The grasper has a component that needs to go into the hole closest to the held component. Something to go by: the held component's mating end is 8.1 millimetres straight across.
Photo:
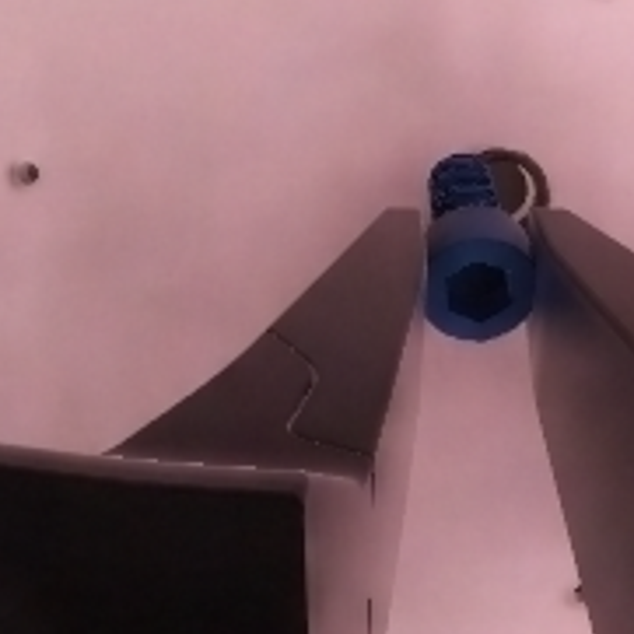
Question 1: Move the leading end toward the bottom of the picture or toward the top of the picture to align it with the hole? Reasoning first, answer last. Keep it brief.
Leading end at (459, 180), hole at (502, 193)
Gap along the axis ≈ 8.6 mm
Pushed straight in, it lands at (457, 176)
Its miss has a component of 17.7 px toward the top of the picture
Scale that way ≈ 7.24 px/mm
Offset = 17.7 / 7.24 = 2.4 mm
Answer: Down

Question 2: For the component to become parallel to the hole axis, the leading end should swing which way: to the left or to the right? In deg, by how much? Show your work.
Leading end at (459, 180)
20 mm back along its center line: (472, 255)
If it were straight, that would be at (468, 192)
The difference has a component of 5.4 px to the right
At about 9.18 px/mm, that's 5.4 / 9.18 = 0.6 mm
Its tail end leans asin(0.6 / 20) = 2° that way, so its leading end points to the left
Answer: Right, 2 degrees

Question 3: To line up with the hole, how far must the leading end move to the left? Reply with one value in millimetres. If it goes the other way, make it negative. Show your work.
Leading end at (459, 180), hole at (502, 193)
Gap along the axis ≈ 8.6 mm
Pushed straight in, it lands at (457, 176)
Its miss has a component of 45.5 px to the left
Scale that way ≈ 7.3 px/mm
Offset = 45.5 / 7.3 = 6.2 mm
Answer: -6.2

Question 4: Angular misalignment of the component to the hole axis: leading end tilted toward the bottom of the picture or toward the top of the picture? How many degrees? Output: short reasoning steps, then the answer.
Leading end at (459, 180)
20 mm back along its center line: (472, 255)
If it were straight, that would be at (468, 192)
The difference has a component of 64.4 px toward the bottom of the picture
At about 9.04 px/mm, that's 64.4 / 9.04 = 7.1 mm
Its tail end leans asin(7.1 / 20) = 21° that way, so its leading end points toward the top of the picture
Answer: Up, 21 degrees
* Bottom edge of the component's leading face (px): (459, 209)
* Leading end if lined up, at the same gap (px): (508, 198)
